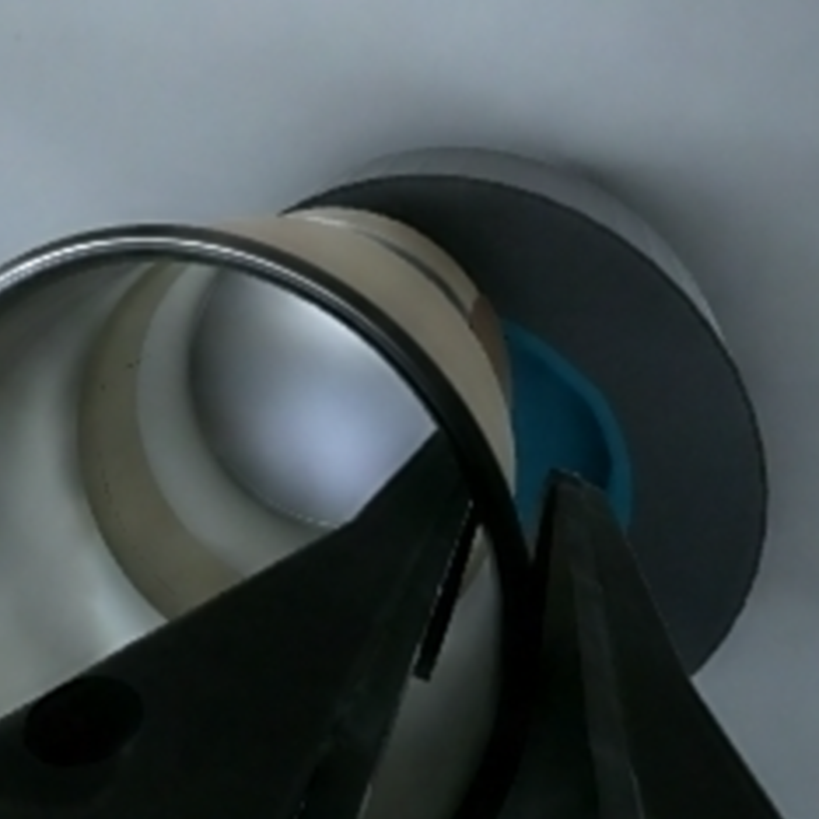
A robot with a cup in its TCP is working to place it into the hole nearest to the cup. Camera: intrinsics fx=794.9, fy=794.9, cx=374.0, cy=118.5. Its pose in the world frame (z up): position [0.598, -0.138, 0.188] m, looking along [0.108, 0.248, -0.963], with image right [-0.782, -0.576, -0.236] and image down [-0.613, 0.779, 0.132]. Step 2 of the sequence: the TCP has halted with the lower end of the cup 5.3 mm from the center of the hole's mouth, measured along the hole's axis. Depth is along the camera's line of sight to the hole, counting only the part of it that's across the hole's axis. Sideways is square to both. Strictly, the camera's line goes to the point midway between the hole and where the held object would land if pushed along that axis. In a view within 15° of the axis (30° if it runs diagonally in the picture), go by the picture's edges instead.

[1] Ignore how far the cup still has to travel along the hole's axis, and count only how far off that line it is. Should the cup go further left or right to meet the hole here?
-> right

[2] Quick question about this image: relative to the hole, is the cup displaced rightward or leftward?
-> It's displaced leftward.

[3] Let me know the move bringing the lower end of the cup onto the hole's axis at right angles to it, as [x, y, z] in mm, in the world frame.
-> [-29.5, 7.0, 0.0]

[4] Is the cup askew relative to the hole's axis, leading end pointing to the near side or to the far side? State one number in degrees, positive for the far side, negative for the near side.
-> 8

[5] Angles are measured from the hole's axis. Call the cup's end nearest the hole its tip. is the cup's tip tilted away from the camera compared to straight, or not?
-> yes

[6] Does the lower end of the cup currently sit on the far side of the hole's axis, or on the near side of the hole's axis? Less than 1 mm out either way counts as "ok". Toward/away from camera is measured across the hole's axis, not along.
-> near side

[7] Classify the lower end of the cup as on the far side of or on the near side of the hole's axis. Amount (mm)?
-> 14.3 mm to the near side

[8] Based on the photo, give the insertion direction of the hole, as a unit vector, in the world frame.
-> [0.00, 0.00, -1.00]

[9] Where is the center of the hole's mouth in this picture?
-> (437, 473)

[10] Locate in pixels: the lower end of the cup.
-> (339, 370)

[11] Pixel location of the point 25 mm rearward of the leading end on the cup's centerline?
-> (305, 413)

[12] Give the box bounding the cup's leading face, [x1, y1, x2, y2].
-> [193, 212, 498, 529]

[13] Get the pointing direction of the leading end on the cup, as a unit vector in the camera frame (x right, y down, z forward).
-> [0.20, 0.01, 0.98]

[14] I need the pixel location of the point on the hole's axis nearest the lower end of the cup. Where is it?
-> (433, 488)

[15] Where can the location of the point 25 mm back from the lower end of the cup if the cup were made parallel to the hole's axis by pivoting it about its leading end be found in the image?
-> (300, 432)

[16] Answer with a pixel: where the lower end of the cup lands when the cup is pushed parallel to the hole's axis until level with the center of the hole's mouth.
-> (346, 359)

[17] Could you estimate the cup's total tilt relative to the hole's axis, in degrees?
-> 8
